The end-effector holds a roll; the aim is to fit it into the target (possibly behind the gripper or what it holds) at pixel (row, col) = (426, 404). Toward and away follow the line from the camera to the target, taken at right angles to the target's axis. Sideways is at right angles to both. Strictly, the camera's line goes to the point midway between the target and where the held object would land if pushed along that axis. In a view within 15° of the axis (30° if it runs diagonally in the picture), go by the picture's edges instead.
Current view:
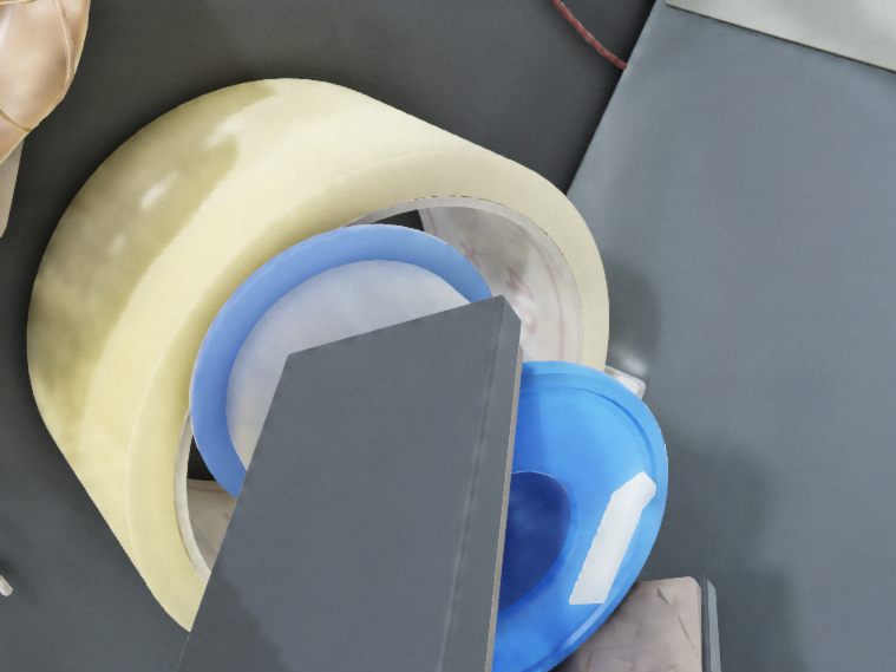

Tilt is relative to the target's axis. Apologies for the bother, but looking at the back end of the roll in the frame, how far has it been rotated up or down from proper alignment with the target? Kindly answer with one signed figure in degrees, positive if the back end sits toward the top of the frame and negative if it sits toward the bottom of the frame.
-6°
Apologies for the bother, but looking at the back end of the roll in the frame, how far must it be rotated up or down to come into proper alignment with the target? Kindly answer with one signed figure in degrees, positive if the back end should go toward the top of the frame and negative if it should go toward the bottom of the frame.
+6°
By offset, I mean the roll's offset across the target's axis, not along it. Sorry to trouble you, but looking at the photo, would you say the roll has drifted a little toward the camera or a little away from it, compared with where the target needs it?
toward
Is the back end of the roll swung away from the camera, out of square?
No
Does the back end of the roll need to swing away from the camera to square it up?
Yes
